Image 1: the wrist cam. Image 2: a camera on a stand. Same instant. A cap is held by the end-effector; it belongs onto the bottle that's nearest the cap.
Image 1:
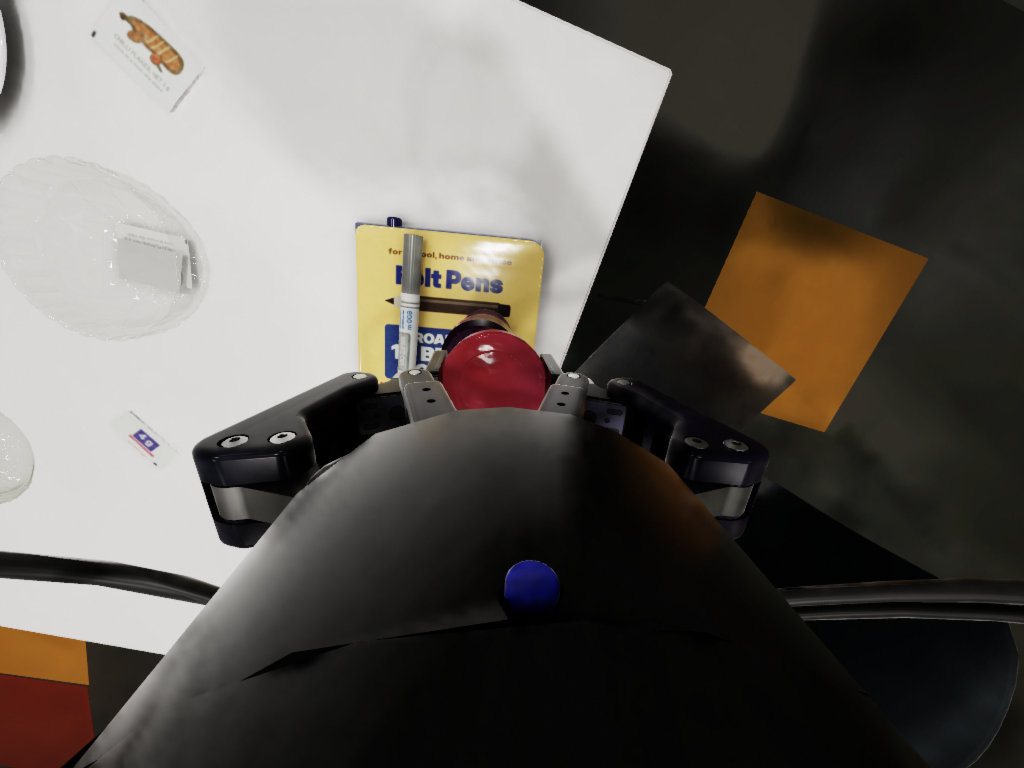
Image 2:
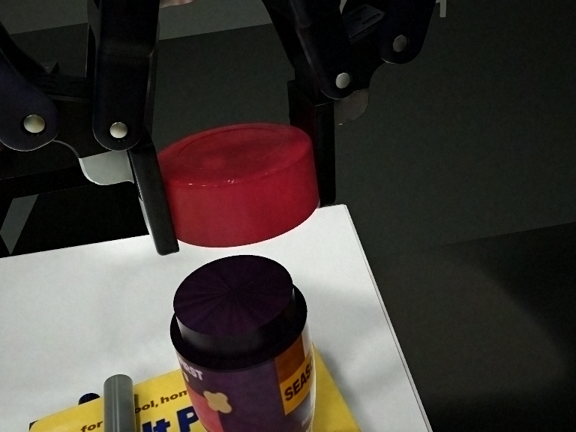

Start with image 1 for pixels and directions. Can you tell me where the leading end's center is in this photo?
[493, 378]

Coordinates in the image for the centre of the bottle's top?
[479, 363]

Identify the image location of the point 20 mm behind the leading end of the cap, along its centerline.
[493, 386]

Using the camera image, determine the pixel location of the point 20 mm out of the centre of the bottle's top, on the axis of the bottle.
[477, 371]

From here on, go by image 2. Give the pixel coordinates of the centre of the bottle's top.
[233, 291]

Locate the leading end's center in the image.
[242, 207]

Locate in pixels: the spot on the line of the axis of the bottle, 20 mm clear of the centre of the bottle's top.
[222, 245]

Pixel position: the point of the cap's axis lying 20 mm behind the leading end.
[230, 148]

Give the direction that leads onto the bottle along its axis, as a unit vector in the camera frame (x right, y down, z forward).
[0.11, 0.83, 0.54]

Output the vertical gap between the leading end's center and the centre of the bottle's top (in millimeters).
32 mm

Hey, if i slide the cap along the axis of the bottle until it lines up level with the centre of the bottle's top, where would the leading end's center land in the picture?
[257, 283]

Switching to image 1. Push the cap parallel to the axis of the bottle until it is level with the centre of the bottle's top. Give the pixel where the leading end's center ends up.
[493, 363]

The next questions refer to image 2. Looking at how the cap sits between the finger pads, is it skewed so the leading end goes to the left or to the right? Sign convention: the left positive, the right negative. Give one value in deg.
-1

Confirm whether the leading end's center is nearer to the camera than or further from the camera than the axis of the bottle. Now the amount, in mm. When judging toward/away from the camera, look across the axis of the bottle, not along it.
Further, 1 mm

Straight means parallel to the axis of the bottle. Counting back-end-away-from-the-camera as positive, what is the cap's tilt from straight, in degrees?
5 degrees

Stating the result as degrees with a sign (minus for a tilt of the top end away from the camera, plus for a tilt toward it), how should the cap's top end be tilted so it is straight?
+5°
